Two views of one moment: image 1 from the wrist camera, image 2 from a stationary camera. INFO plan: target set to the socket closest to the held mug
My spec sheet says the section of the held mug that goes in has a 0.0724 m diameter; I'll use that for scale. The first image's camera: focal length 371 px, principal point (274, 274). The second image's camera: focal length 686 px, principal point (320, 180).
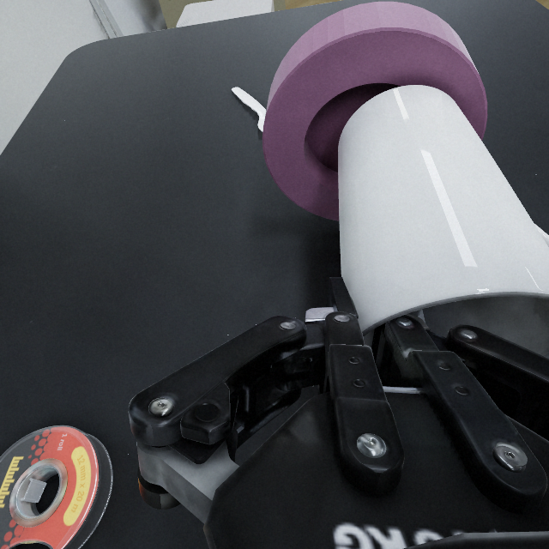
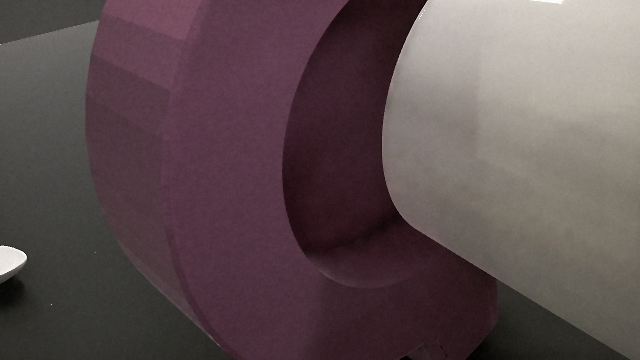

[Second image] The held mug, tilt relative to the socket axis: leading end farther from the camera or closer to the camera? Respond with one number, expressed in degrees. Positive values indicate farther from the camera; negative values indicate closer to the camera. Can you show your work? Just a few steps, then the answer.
Leading end at (475, 95)
30 mm back along its center line: (597, 132)
If it were straight, that would be at (592, 129)
The difference has a component of 6.0 px farther from the camera
At about 2.26 px/mm, that's 6.0 / 2.26 = 2.7 mm
Its rear end leans asin(2.7 / 30) = 5° that way, so its leading end points closer to the camera
Final answer: -5
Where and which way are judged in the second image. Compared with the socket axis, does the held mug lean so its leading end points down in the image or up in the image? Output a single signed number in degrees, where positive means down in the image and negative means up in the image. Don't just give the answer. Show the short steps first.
Leading end at (475, 95)
30 mm back along its center line: (597, 132)
If it were straight, that would be at (592, 129)
The difference has a component of 1.5 px down in the image
At about 4.96 px/mm, that's 1.5 / 4.96 = 0.3 mm
Its rear end leans asin(0.3 / 30) = 1° that way, so its leading end points up in the image
Final answer: -1
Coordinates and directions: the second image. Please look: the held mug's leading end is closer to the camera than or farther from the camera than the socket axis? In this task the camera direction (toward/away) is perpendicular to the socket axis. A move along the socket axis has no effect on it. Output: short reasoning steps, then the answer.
The second image: leading end at (475, 95), socket at (418, 132)
The first image: leading end at (397, 141), socket at (368, 147)
Let g be the gap along the axis, d the offset away from the second image's camera, and s the offset downward in the second image
s ≈ -12.2 mm
In the second image it looks 9.4 mm out along the axis: 0.78 g + 0.63 d + 0.03 s = 9.4
In the first image it looks 16.6 mm across the axis (right is positive): 0.8 d - 0.6 s = 16.6
Solving: g = 3.2 mm, d = 11.6 mm
Final answer: farther
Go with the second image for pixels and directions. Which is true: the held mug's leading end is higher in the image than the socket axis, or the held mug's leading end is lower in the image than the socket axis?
higher
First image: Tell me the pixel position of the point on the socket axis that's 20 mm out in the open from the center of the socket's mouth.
(370, 168)
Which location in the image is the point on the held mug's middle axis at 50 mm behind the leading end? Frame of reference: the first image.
(415, 203)
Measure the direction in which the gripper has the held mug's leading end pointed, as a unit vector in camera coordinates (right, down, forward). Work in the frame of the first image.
[0.00, -0.83, 0.56]
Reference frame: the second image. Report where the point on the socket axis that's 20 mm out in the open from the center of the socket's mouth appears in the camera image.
(489, 158)
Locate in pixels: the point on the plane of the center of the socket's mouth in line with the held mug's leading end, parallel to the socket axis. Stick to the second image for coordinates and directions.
(465, 92)
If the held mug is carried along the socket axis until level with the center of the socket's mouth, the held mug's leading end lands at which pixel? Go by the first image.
(396, 138)
